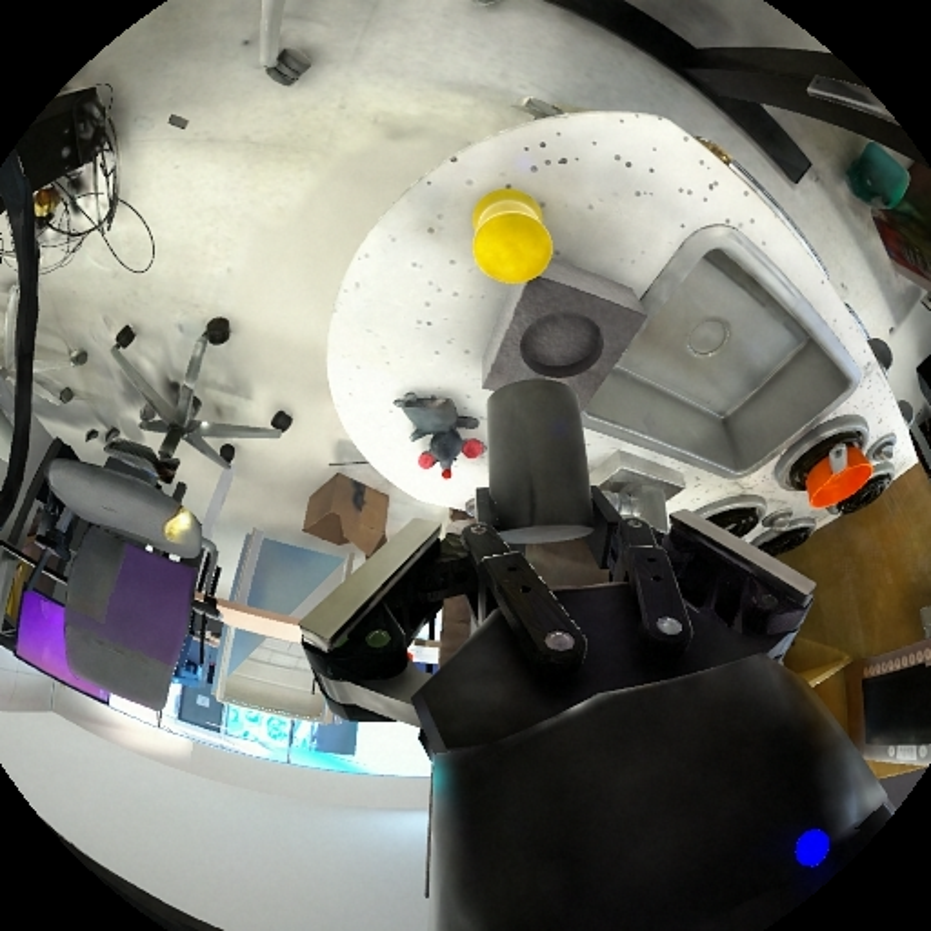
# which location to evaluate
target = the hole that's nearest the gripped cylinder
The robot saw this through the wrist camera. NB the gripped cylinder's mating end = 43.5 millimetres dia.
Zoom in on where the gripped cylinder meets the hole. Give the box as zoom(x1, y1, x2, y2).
zoom(410, 260, 730, 580)
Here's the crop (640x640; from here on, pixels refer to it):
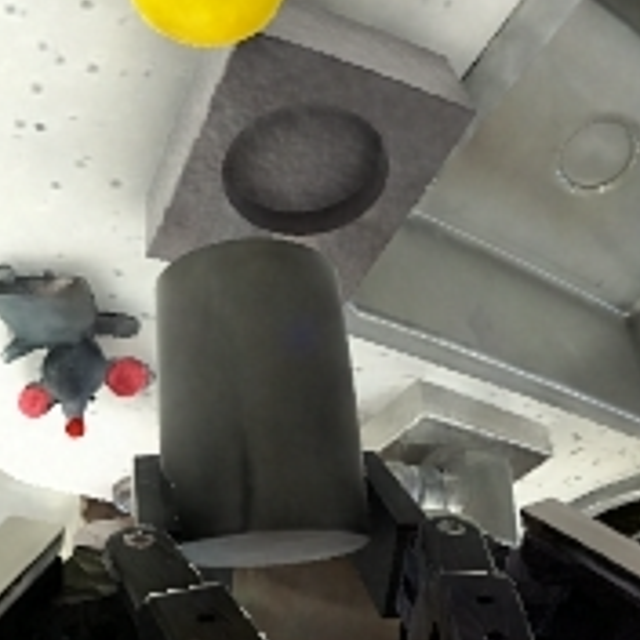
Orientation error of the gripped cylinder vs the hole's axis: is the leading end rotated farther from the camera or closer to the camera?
closer
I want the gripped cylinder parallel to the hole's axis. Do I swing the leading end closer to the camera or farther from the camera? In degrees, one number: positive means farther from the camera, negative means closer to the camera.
14.5
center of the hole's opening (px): (306,174)
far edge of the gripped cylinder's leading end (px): (256,326)
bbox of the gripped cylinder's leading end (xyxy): [153, 235, 338, 327]
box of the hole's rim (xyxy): [222, 104, 389, 235]
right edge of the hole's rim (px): (389,163)
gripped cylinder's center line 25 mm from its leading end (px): (255,385)
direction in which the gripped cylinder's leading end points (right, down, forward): [-0.01, -0.94, 0.35]
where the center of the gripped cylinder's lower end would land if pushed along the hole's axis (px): (235,180)
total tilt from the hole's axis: 14.5°
